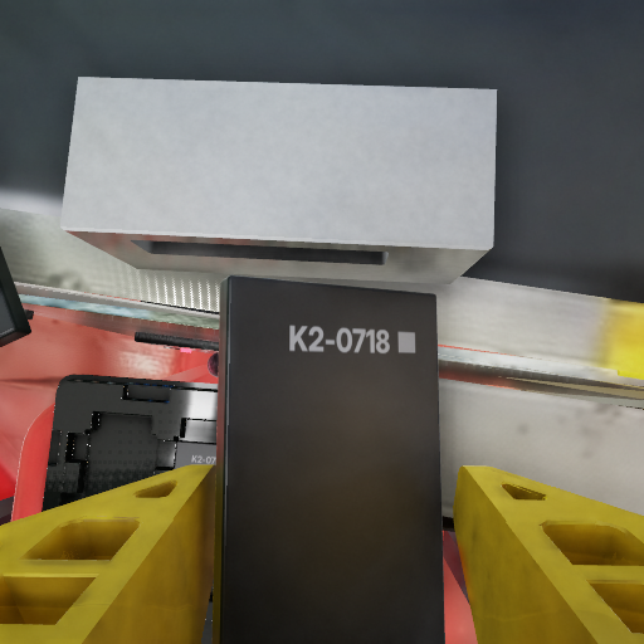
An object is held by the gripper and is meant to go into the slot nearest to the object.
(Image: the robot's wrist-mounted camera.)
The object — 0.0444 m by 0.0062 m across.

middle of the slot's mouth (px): (261, 252)
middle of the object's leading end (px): (336, 287)
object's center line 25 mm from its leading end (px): (337, 418)
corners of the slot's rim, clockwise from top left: (128, 239), (389, 252), (384, 265), (150, 253)
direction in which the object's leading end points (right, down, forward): [0.00, -0.99, 0.11]
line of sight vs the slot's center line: 76.3°
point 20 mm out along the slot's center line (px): (253, 355)
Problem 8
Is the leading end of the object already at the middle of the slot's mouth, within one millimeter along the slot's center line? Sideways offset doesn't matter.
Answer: no
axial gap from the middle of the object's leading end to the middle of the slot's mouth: 5.9 mm
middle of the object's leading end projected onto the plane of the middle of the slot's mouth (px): (338, 257)
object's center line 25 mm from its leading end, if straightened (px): (329, 417)
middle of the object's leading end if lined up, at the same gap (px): (259, 282)
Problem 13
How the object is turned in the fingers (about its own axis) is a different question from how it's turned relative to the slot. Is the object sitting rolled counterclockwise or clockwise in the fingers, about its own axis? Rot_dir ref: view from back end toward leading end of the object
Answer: clockwise
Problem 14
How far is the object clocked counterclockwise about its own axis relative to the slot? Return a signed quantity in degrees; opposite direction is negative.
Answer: -28.7
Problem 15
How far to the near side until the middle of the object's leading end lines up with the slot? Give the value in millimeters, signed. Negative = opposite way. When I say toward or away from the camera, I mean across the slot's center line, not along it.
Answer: -1.0
